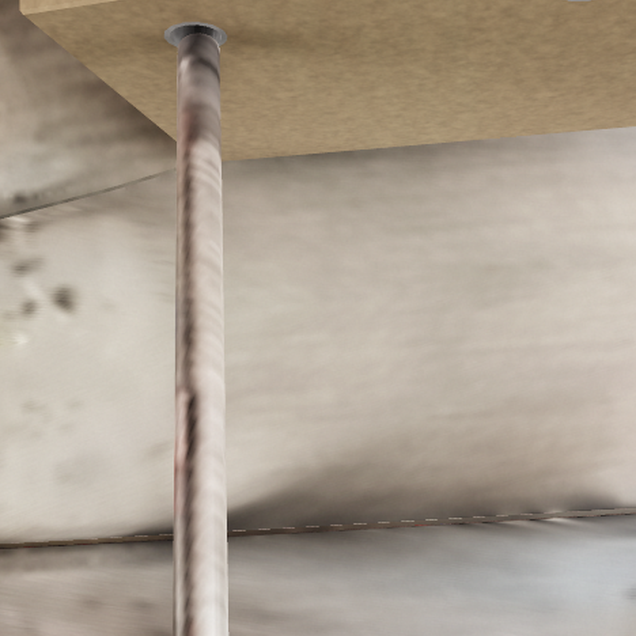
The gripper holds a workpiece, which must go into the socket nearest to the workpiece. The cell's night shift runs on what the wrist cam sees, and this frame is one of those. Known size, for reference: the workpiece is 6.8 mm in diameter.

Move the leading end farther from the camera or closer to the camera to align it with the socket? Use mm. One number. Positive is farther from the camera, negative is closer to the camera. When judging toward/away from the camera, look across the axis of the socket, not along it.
0.4
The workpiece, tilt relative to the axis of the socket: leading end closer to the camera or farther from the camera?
Farther
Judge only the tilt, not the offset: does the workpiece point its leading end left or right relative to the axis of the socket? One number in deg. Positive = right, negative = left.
-1
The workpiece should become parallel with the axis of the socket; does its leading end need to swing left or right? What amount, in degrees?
1° right
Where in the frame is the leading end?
(198, 50)
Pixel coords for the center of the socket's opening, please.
(195, 36)
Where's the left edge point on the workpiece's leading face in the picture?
(177, 49)
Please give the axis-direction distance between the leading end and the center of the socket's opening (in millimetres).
2.3
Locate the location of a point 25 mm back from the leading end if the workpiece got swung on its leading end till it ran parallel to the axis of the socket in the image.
(196, 209)
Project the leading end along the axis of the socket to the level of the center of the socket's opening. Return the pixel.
(198, 35)
